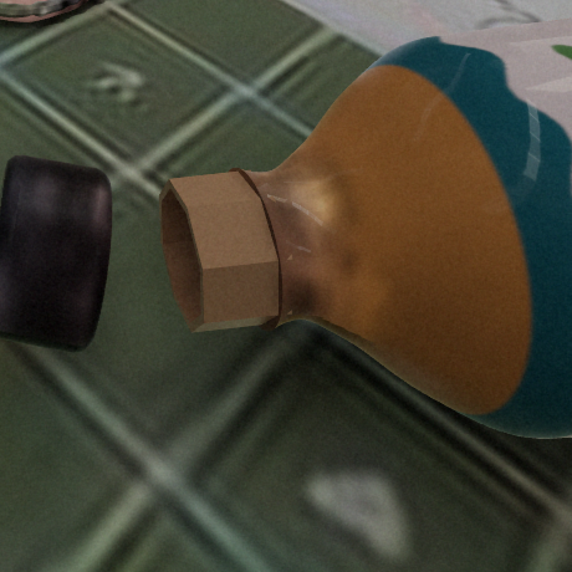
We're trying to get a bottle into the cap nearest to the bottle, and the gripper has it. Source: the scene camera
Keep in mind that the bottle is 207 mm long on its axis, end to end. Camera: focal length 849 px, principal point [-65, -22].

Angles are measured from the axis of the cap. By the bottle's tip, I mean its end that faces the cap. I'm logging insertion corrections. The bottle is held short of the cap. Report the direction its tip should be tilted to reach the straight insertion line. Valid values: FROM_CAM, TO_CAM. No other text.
FROM_CAM
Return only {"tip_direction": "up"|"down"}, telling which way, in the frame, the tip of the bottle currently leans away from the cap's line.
{"tip_direction": "down"}
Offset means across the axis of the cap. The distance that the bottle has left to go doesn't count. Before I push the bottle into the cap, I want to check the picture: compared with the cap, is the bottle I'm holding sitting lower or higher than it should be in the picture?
higher
